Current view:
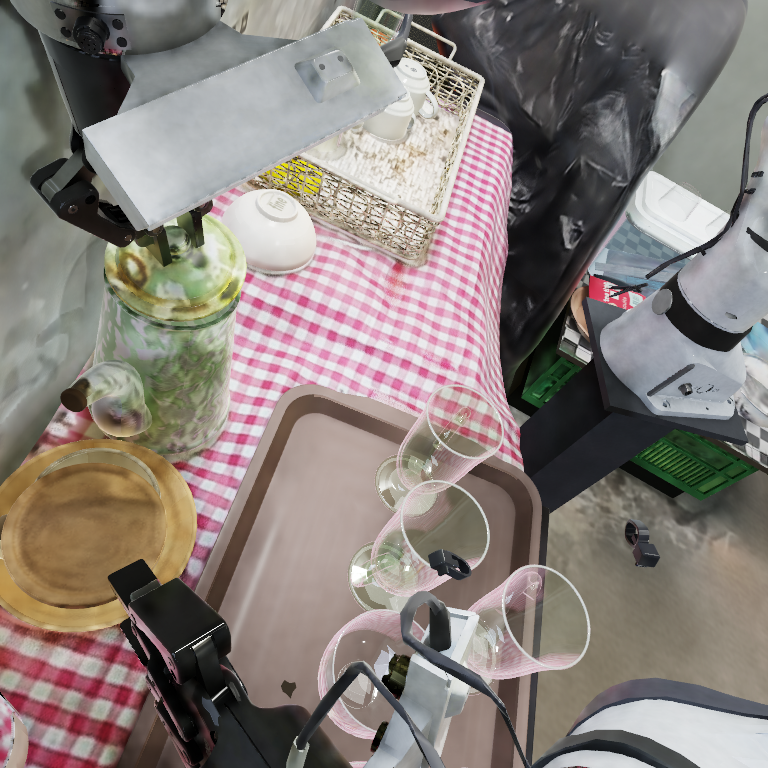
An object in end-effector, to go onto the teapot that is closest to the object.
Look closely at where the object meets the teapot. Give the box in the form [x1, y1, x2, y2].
[40, 160, 280, 400]
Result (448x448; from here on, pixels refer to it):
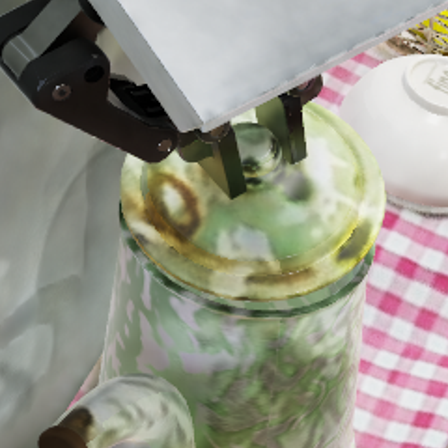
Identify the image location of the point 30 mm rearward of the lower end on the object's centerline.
(249, 147)
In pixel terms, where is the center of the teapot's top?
(252, 220)
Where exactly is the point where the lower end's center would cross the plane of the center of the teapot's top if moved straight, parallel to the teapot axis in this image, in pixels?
(253, 220)
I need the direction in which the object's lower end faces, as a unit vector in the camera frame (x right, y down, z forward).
[-0.21, 0.38, 0.90]
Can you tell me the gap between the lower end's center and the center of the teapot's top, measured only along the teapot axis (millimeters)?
15.5 mm
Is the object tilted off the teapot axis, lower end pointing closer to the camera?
No
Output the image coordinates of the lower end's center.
(256, 193)
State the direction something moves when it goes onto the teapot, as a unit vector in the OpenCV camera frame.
[-0.35, 0.54, 0.76]
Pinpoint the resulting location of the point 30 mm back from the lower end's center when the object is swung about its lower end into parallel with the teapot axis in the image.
(263, 137)
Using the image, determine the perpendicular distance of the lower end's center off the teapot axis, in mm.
0.3 mm
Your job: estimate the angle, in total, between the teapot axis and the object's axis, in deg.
14°
